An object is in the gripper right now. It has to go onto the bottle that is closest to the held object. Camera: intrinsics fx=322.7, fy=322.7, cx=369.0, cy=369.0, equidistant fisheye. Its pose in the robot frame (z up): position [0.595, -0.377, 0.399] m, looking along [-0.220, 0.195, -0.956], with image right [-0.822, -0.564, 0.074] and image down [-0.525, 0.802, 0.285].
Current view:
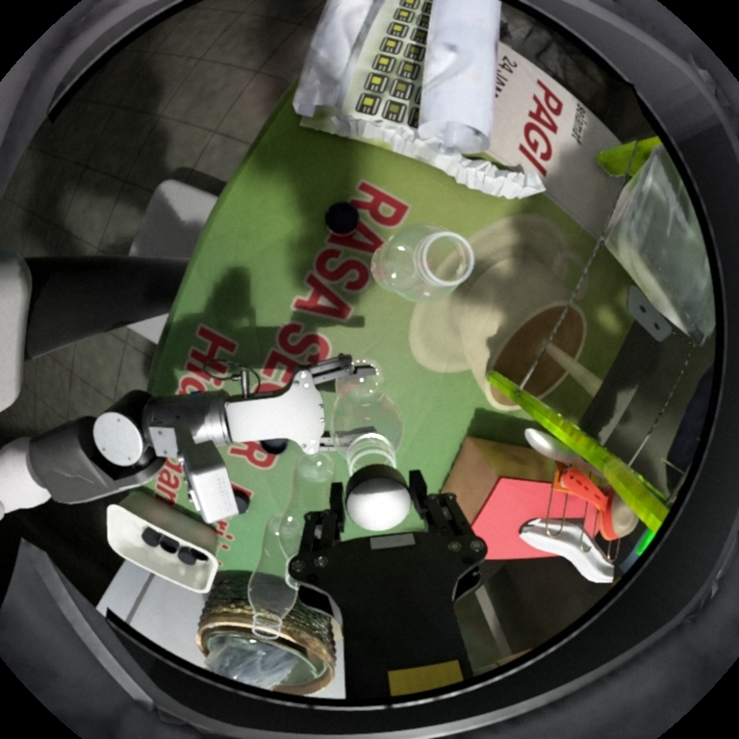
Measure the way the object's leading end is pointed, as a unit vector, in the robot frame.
[-0.09, 0.11, -0.99]
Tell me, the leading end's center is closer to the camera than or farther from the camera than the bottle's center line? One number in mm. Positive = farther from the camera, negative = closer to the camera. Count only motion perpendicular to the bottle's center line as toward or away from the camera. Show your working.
Leading end at x=376, y=491, bottle at x=373, y=470
Gap along the axis ≈ 21.4 mm
Pushed straight on, it lands at x=373, y=472
Its miss has a component of 1.9 px farther from the camera
Scale that way ≈ 1.15 px/mm
Offset = 1.9 / 1.15 = 1.7 mm
Answer: 1.7
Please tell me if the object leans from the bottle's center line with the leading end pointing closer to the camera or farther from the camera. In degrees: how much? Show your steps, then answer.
If it were straight, the object would be seen about 39° from end-on
It's seen about 30° from end-on
Its back end leans 39 - 30 = 9° closer to the camera, so its leading end points farther from the camera
Answer: farther, 9°
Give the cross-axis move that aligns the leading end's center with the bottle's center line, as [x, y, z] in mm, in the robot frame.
[1.3, -1.0, 0.0]
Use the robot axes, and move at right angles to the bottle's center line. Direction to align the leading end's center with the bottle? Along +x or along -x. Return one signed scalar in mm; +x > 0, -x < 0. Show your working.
Move right ≈ -0.3 mm, along [-0.75, -0.67, 0.00]
Move farther from the camera ≈ -1.7 mm, along [-0.67, 0.75, 0.00]
x: -0.3 × -0.75 + -1.7 × -0.67 = 1.4 mm
Answer: 1.4
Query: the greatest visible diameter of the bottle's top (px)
48 px
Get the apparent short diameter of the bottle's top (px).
38 px
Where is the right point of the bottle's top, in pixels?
x=396, y=467
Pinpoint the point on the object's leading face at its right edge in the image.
x=407, y=486
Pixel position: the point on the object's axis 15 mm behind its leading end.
x=378, y=503
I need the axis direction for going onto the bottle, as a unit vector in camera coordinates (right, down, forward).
[-0.07, -0.28, 0.96]
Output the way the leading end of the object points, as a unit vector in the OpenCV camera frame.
[-0.06, -0.14, 0.99]
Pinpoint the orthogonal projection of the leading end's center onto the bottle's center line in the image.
x=375, y=489
